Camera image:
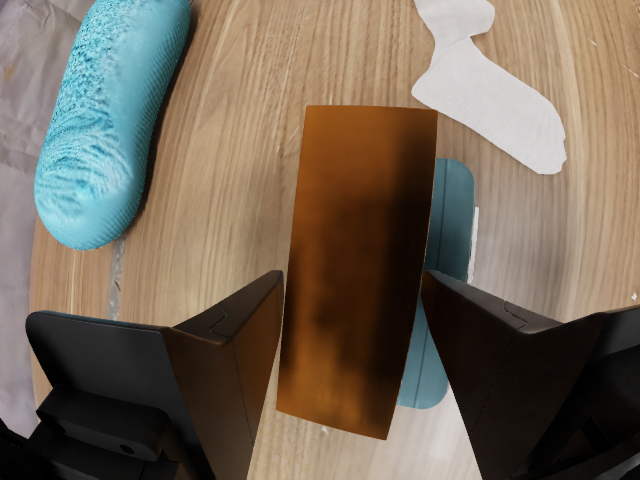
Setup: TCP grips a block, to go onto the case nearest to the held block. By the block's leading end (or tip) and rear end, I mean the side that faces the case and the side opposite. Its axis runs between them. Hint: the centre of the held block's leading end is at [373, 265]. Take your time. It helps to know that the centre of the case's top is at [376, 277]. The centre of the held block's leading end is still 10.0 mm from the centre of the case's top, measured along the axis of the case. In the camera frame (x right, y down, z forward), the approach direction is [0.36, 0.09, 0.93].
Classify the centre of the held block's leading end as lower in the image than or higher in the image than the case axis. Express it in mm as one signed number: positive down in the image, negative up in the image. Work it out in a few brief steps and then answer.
Leading end at [373, 265], case at [376, 277]
Gap along the axis ≈ 10.0 mm
Pushed straight on, it lands at [378, 265]
Its miss has a component of 11.5 px up in the image
Scale that way ≈ 2.31 px/mm
Offset = 11.5 / 2.31 = 5.0 mm
Answer: -5.0

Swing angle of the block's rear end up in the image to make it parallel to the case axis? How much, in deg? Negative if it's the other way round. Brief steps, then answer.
Leading end at [373, 265]
30 mm back along its center line: [357, 276]
If it were straight, that would be at [354, 263]
The difference has a component of 13.2 px down in the image
At about 3.17 px/mm, that's 13.2 / 3.17 = 4.2 mm
Its rear end leans asin(4.2 / 30) = 8° that way, so its leading end points up in the image
Answer: 8

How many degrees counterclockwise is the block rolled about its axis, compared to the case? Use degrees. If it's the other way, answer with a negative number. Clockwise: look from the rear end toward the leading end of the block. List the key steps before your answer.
Across its leading end, its midline runs from [356, 379] to [387, 138]
Matched to the case, that would run from [358, 380] to [384, 138]
So it's rolled about 1° clockwise
Answer: -1

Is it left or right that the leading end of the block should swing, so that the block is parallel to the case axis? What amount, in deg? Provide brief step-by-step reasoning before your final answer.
Leading end at [373, 265]
30 mm back along its center line: [357, 276]
If it were straight, that would be at [354, 263]
The difference has a component of 1.8 px right
At about 3.07 px/mm, that's 1.8 / 3.07 = 0.6 mm
Its rear end leans asin(0.6 / 30) = 1° that way, so its leading end points left
Answer: right, 1 degree
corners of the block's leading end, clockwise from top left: [340, 135], [437, 142], [400, 388], [313, 369]
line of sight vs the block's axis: 12 degrees
